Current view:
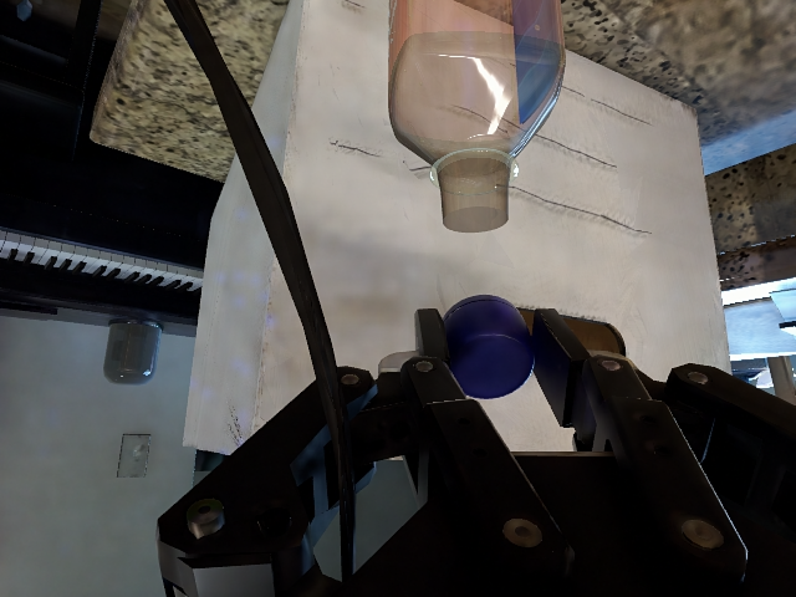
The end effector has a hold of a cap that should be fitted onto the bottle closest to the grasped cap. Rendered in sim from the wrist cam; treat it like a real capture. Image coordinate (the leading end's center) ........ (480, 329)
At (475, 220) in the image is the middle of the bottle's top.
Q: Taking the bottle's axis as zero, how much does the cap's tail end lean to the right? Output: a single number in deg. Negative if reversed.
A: 7
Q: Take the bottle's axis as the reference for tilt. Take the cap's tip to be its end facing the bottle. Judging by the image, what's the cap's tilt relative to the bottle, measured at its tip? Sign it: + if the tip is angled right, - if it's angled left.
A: -7°
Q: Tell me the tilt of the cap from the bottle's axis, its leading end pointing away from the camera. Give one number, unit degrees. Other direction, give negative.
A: 43
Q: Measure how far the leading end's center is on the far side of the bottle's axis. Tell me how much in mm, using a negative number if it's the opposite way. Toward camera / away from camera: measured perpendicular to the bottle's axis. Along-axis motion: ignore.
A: 10.9
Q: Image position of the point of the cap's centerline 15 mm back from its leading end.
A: (487, 355)
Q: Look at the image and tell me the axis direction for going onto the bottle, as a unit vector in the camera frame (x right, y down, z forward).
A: [0.01, -0.96, 0.27]
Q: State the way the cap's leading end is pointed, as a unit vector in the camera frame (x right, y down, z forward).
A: [0.00, -0.52, 0.86]
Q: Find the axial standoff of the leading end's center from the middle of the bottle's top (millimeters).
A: 37.0 mm
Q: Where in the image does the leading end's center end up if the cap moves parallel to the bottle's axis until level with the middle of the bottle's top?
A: (477, 232)
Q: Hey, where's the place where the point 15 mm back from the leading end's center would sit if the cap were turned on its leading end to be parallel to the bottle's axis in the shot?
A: (482, 371)
